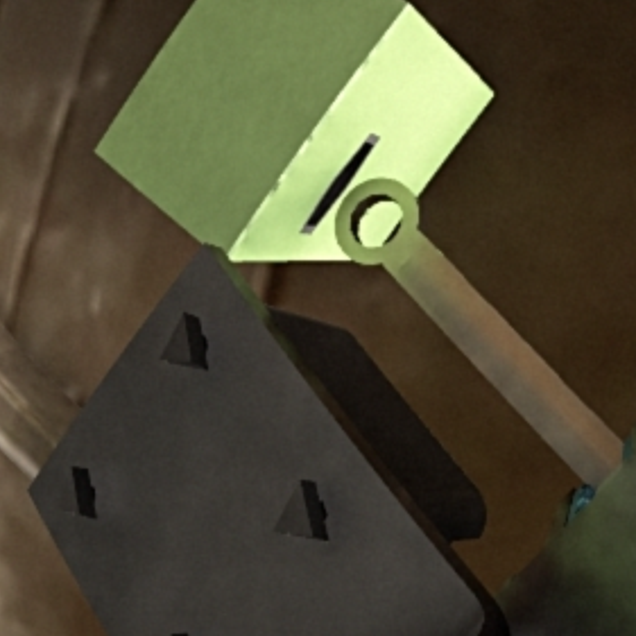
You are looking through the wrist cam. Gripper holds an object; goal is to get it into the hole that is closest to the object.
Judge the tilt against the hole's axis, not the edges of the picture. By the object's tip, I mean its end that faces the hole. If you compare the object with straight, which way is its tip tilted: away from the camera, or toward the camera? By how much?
Away from the camera, 14.6 degrees

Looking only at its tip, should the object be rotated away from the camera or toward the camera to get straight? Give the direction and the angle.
Toward the camera, 14.6°

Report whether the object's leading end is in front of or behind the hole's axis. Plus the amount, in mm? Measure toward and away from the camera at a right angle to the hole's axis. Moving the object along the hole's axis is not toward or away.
in front, 0.4 mm

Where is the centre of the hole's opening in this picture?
[339, 184]

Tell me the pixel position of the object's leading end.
[353, 195]

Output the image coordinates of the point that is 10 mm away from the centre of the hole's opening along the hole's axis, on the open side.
[379, 215]

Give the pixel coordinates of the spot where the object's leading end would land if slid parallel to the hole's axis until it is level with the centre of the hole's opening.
[339, 184]

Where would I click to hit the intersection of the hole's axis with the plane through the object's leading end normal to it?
[353, 195]

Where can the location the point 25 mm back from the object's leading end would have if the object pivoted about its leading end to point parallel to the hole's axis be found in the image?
[456, 275]
